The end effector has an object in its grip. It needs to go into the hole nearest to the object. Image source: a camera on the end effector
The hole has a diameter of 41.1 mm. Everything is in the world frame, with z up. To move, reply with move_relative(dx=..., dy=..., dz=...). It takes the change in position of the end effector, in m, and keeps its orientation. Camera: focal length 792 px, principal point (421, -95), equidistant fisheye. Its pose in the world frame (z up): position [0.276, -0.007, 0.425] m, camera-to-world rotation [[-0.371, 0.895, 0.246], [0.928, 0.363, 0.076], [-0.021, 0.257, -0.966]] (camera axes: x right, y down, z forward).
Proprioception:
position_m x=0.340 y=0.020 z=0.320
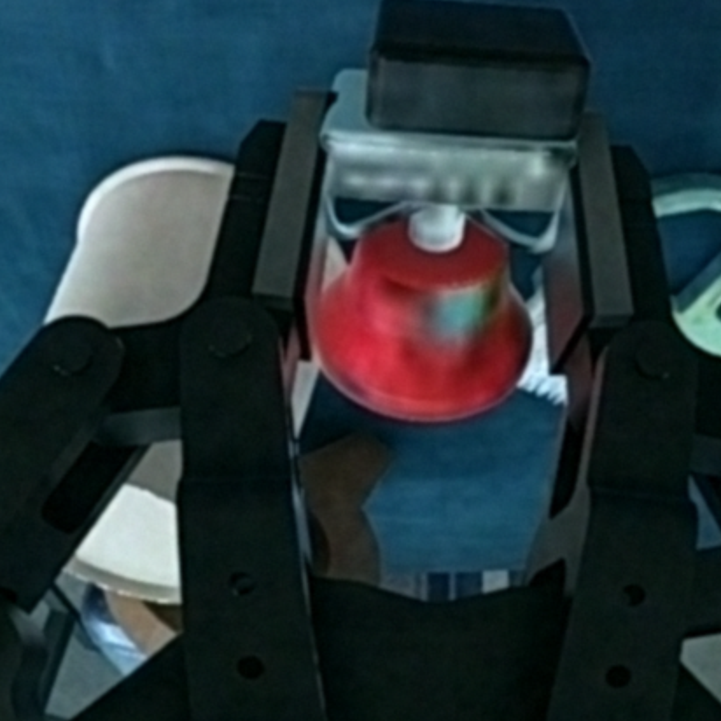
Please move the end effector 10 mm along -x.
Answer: move_relative(dx=-0.010, dy=0.000, dz=0.000)
